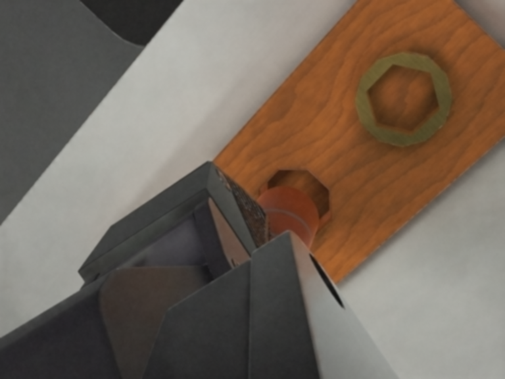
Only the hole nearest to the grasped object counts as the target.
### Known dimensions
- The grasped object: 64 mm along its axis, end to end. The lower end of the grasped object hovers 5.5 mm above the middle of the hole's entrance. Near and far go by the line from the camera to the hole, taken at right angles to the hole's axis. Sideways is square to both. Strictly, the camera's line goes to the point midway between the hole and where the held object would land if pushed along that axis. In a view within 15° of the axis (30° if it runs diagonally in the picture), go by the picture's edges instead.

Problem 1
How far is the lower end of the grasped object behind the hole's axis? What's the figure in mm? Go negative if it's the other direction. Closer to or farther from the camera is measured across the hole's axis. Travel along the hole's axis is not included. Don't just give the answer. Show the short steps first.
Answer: Leading end at (286,216), hole at (294,204)
Gap along the axis ≈ 5.5 mm
Pushed straight in, it lands at (289,211)
Its miss has a component of 8.7 px away from the viewer
Scale that way ≈ 2.53 px/mm
Offset = 8.7 / 2.53 = 3.4 mm
=> 3.4

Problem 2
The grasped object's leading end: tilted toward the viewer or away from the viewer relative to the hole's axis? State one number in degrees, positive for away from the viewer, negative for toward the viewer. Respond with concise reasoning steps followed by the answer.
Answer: Leading end at (286,216)
10 mm back along its center line: (280,227)
If it were straight, that would be at (281,225)
The difference has a component of 2.1 px away from the viewer
At about 2.66 px/mm, that's 2.1 / 2.66 = 0.8 mm
Its tail end leans asin(0.8 / 10) = 5° that way, so its leading end points toward the viewer
=> -5

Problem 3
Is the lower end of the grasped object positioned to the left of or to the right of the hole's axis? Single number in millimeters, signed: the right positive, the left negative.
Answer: -0.4

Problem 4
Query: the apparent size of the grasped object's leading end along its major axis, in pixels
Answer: 67

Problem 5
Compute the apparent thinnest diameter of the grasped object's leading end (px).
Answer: 59

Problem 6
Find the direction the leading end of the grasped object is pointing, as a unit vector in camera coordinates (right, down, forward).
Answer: [0.26, -0.36, 0.90]
